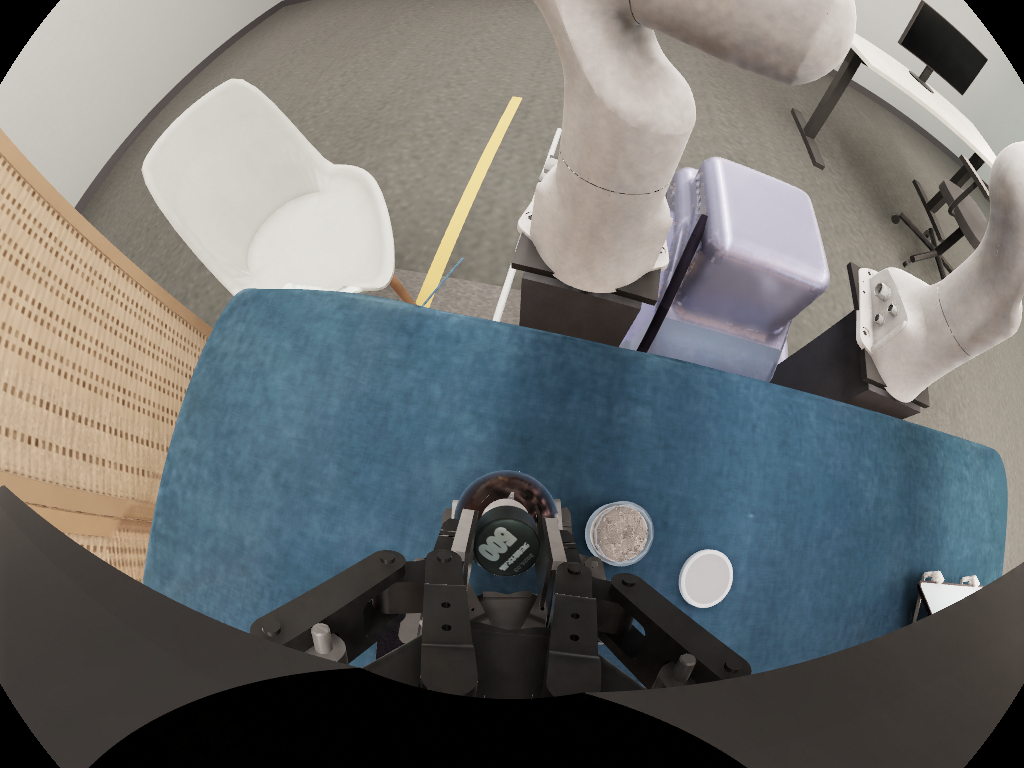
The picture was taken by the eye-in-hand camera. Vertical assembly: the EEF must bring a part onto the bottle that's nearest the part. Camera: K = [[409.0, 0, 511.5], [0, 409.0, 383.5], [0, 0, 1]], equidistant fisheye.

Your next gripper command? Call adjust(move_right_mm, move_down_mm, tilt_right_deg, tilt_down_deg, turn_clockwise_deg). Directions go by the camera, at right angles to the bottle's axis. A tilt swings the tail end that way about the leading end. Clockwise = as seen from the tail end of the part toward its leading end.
adjust(-0.6, -4.5, 0, -23, 0)
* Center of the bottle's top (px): (505, 523)
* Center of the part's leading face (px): (506, 533)
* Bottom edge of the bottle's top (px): (505, 548)
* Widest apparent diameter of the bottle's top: 51 px
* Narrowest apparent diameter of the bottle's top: 49 px
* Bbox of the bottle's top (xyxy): [480, 498, 530, 548]
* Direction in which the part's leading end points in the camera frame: [-0.01, -0.08, 1.00]
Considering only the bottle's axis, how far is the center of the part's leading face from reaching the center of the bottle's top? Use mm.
Hard to tell when looking along the axis: roughly 0 to 15 mm. A side view would settle it.
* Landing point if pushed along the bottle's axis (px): (506, 532)
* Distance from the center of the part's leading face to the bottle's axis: 4.6 mm
